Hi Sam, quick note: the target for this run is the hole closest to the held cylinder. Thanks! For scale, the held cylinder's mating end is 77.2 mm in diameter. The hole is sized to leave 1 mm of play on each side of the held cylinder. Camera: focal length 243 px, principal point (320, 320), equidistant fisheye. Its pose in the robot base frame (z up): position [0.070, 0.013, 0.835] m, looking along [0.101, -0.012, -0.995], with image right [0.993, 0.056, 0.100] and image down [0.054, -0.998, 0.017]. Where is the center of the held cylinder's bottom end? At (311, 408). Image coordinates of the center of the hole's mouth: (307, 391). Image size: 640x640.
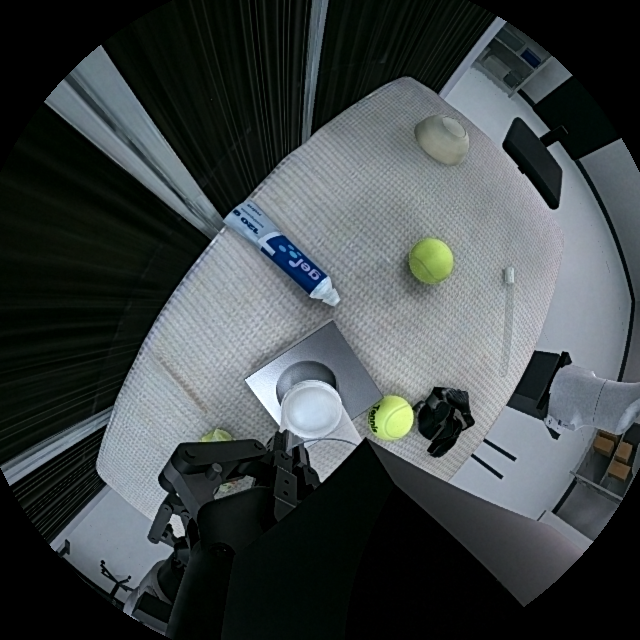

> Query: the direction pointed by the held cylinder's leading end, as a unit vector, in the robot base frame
[0.00, 0.02, -1.00]
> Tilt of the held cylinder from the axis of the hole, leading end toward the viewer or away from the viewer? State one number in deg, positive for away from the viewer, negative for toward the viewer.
-1
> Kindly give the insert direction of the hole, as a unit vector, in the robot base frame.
[0.00, 0.00, -1.00]
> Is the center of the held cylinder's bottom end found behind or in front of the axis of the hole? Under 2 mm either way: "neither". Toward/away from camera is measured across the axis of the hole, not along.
behind
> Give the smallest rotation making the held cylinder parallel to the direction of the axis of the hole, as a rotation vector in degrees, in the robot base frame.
[-1, 0, 0]
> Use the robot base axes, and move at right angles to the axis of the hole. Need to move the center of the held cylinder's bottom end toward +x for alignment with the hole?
no
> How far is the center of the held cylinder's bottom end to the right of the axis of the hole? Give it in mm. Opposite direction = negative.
0.8
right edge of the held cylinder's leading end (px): (341, 403)
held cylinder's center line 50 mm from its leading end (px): (314, 426)
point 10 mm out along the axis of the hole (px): (308, 394)
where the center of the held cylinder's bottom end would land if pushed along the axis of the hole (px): (311, 408)
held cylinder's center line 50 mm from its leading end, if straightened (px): (314, 425)
